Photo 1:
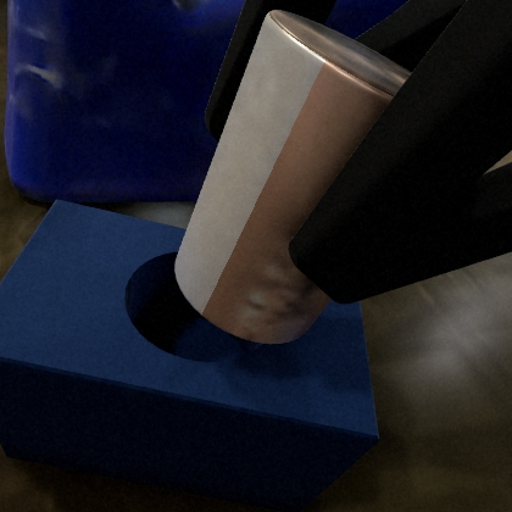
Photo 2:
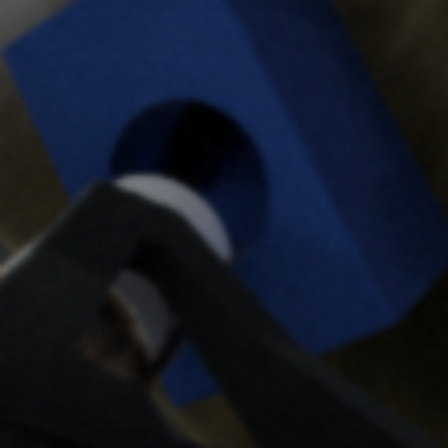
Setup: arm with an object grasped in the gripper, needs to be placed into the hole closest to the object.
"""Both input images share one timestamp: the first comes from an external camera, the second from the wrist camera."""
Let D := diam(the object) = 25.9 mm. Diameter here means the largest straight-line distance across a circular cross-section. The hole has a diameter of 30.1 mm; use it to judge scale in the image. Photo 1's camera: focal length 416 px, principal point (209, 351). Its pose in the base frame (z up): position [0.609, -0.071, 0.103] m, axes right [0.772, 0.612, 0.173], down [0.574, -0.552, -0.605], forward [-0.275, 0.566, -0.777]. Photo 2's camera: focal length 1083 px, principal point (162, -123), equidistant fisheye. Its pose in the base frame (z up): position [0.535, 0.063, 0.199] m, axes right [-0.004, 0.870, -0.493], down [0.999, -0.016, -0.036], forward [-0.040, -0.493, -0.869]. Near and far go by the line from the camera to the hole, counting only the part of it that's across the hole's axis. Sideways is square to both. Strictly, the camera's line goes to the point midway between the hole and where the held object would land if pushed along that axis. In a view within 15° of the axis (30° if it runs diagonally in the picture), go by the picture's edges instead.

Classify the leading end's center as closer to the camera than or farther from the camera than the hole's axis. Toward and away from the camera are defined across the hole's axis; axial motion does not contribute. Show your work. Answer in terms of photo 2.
Photo 2: leading end at (153, 250), hole at (186, 187)
Photo 1: leading end at (244, 288), hole at (201, 300)
Let g be the gap along the axis, d the offset away from photo 2's camera, and s the offset downward in photo 2
s ≈ 6.9 mm
In photo 2 it looks 8.8 mm out along the axis: 0.52 g + 0.85 d - 0.03 s = 8.8
In photo 1 it looks 3.7 mm out along the axis: 0.71 g - 0.7 d = 3.7
Solving: g = 9.8 mm, d = 4.6 mm
So: Farther
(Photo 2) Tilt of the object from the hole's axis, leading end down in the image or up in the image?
Up
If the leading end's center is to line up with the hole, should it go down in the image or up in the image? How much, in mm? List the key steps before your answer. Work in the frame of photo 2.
Leading end at (153, 250), hole at (186, 187)
Gap along the axis ≈ 9.7 mm
Pushed straight in, it lands at (183, 235)
Its miss has a component of 41.3 px down in the image
Scale that way ≈ 5.97 px/mm
Offset = 41.3 / 5.97 = 6.9 mm
So: Up, 6.9 mm
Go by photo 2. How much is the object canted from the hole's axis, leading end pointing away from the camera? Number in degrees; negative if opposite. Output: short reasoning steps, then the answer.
Leading end at (153, 250)
10 mm back along its center line: (130, 274)
If it were straight, that would be at (120, 266)
The difference has a component of 4.9 px closer to the camera
At about 5.35 px/mm, that's 4.9 / 5.35 = 0.9 mm
Its tail end leans asin(0.9 / 10) = 5° that way, so its leading end points farther from the camera
So: 5
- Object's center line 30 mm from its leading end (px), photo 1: (342, 112)
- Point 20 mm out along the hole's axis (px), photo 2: (122, 215)
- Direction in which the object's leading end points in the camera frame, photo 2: [0.34, -0.06, 0.94]
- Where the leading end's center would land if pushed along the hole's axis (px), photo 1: (232, 325)
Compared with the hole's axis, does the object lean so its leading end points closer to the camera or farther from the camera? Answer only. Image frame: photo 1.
Closer
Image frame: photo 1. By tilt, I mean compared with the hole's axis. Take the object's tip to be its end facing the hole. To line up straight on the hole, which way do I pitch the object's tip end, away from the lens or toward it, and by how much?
Away from the lens, 6°
